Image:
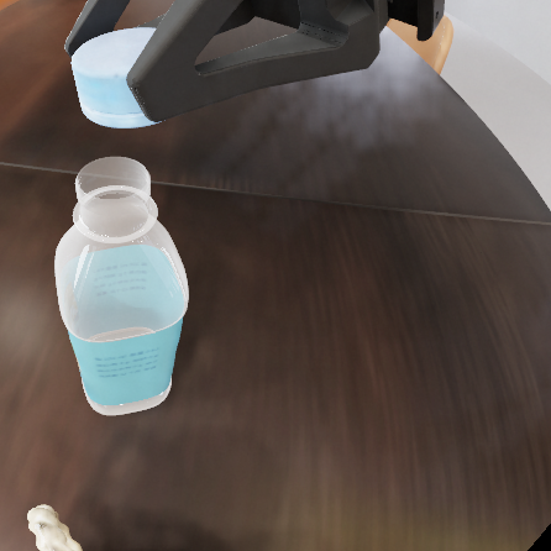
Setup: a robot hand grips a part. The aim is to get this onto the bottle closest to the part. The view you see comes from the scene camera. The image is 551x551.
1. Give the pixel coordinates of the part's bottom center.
(135, 98)
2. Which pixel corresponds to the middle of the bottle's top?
(112, 177)
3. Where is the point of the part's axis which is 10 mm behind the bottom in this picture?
(130, 66)
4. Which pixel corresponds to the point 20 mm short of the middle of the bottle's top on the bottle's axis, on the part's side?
(109, 128)
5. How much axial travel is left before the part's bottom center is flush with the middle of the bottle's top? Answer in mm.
36.9 mm
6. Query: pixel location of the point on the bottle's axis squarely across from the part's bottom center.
(105, 81)
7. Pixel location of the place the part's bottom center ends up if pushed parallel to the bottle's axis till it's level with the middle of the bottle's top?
(139, 200)
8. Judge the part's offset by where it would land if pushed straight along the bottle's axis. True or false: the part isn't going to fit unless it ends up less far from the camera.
False
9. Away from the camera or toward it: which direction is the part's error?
Toward the camera.
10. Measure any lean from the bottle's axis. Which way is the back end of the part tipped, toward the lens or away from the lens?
Toward the lens
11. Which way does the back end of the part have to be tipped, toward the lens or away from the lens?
Away from the lens
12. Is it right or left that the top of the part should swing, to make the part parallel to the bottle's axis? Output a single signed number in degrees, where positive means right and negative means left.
+5.9
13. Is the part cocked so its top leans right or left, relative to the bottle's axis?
Left
